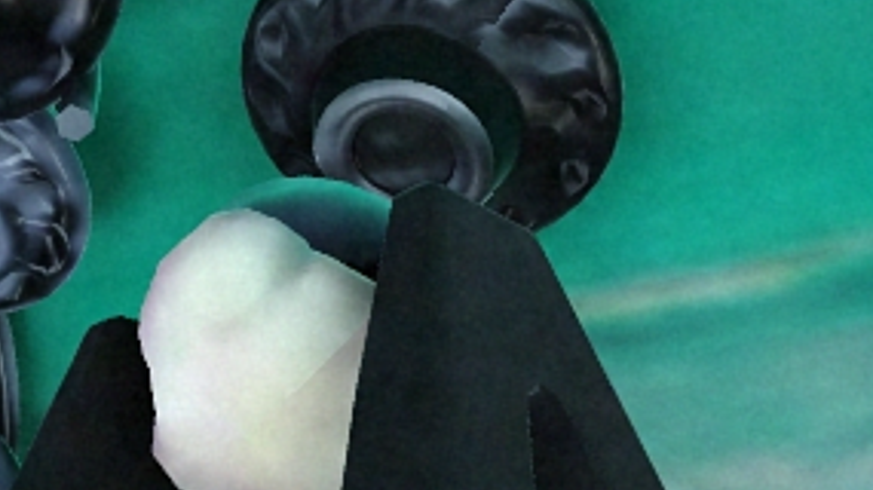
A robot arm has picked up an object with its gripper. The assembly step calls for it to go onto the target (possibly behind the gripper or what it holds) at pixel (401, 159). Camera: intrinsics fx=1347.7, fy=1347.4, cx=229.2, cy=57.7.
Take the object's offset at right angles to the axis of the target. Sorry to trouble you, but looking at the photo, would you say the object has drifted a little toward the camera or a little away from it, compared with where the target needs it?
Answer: toward
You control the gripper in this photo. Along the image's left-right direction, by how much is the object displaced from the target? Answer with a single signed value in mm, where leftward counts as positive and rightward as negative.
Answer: +1.3 mm
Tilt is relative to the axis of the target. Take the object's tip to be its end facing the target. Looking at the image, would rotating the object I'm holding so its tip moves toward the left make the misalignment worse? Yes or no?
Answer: No
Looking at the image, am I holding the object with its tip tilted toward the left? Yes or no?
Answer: No
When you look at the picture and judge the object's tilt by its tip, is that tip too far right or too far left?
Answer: The tip is too far right.
